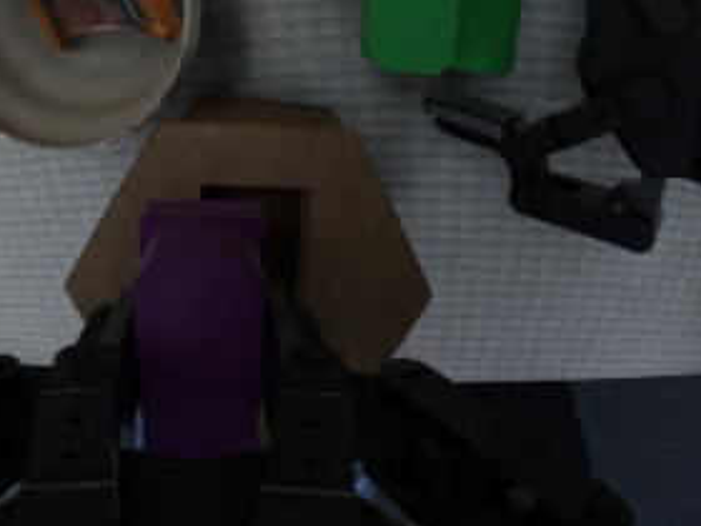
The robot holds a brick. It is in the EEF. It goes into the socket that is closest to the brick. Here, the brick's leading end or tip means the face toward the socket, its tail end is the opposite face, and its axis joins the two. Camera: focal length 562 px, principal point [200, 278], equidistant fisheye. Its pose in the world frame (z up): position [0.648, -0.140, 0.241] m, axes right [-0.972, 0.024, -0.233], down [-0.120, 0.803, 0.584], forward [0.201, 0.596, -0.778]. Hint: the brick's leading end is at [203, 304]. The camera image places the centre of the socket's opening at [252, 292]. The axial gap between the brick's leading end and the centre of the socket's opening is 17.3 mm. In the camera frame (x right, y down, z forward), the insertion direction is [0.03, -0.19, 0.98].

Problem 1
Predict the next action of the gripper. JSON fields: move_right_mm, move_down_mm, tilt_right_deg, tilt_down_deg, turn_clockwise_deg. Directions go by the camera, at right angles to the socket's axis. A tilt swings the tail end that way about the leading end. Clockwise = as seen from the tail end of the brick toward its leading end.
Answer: {"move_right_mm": 15.0, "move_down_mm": 0.0, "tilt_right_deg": 0, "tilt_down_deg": -12, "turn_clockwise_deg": 1}
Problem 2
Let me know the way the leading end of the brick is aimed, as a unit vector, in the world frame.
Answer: [0.20, 0.23, -0.95]
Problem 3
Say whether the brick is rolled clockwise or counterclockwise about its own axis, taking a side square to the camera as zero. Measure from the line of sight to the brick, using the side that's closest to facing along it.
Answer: Counterclockwise
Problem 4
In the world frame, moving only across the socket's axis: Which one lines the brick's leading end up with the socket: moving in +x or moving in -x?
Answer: -x
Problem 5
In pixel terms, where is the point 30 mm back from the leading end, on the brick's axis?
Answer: [200, 358]
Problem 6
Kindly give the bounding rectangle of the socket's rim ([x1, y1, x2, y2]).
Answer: [194, 184, 312, 391]
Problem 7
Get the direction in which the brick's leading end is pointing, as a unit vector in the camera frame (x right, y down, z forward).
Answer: [0.03, -0.39, 0.92]
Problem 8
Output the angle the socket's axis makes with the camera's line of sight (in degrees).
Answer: 13°
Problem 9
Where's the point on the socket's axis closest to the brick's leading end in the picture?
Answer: [255, 305]
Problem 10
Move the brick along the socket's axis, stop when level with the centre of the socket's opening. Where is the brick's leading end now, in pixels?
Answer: [205, 291]
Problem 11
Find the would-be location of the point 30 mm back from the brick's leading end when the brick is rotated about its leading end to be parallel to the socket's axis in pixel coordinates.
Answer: [200, 334]
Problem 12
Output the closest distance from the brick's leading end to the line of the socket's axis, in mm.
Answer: 15.0 mm
